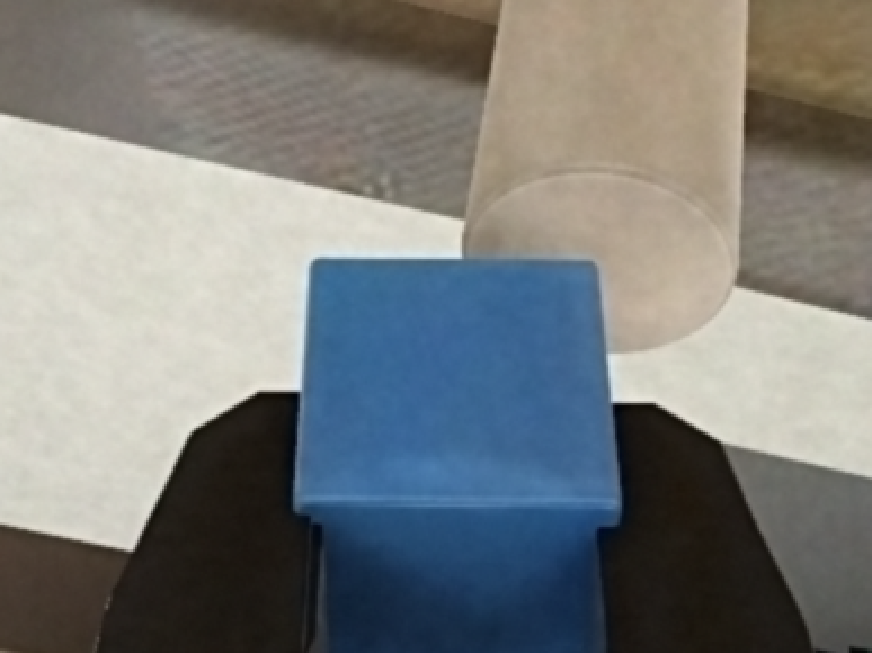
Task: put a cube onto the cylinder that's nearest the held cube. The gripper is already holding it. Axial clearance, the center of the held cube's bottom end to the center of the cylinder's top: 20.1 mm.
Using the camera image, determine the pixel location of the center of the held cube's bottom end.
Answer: x=450, y=361
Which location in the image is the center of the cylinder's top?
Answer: x=597, y=269
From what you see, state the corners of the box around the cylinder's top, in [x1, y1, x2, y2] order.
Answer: [461, 169, 737, 358]
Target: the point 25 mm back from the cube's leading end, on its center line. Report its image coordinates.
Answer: x=453, y=563
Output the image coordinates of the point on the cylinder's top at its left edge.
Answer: x=459, y=250
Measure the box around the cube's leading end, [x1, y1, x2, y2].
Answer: [308, 254, 599, 458]
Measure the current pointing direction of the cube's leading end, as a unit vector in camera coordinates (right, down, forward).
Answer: [0.01, -0.69, 0.72]
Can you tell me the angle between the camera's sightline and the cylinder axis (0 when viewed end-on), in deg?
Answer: 47 deg
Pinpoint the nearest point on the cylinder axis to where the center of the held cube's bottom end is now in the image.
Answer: x=581, y=415
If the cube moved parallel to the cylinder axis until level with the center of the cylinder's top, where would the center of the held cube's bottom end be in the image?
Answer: x=475, y=216
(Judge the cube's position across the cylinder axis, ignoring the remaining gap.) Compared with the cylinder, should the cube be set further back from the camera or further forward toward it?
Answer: Further back
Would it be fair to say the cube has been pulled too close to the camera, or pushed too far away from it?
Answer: pulled
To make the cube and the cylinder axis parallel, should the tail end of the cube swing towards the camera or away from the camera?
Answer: away
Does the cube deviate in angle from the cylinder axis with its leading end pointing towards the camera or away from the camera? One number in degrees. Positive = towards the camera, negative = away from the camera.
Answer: -5
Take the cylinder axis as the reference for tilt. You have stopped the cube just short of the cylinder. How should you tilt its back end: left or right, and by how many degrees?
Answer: Left, 8°
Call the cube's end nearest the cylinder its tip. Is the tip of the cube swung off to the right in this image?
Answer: No.
